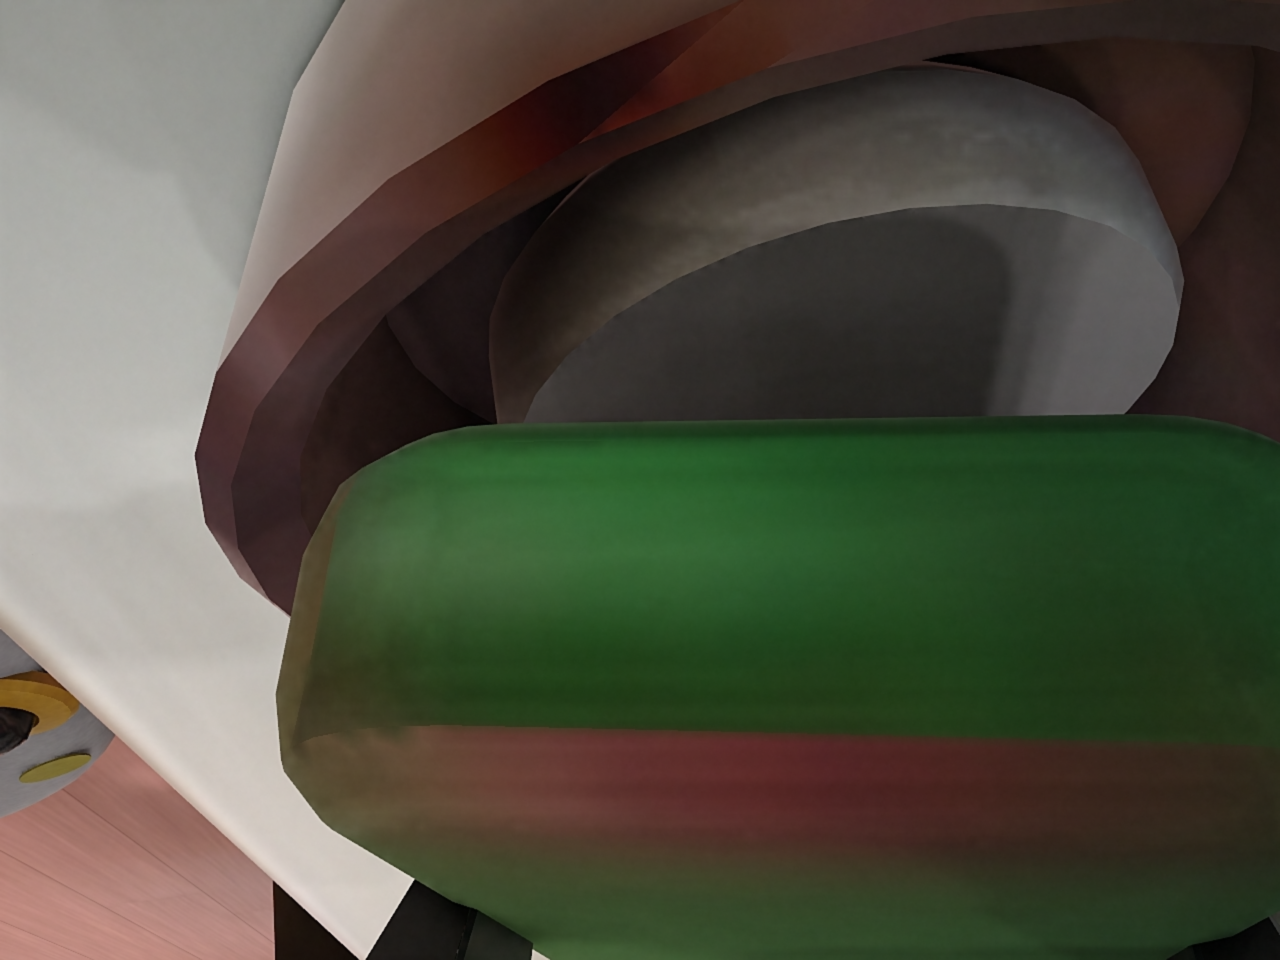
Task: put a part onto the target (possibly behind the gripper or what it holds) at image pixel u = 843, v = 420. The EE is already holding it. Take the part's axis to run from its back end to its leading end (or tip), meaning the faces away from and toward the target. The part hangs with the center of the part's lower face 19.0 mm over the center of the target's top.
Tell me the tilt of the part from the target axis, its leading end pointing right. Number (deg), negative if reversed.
13
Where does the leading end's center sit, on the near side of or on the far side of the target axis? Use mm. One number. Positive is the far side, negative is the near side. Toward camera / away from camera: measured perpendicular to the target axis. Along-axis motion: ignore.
0.1
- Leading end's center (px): (827, 697)
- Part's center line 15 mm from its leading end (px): (827, 943)
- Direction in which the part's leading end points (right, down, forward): [0.06, -0.89, 0.45]
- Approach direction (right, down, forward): [-0.16, -0.88, 0.45]
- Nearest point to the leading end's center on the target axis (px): (912, 677)
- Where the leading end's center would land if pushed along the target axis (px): (766, 441)
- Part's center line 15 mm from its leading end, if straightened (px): (884, 939)
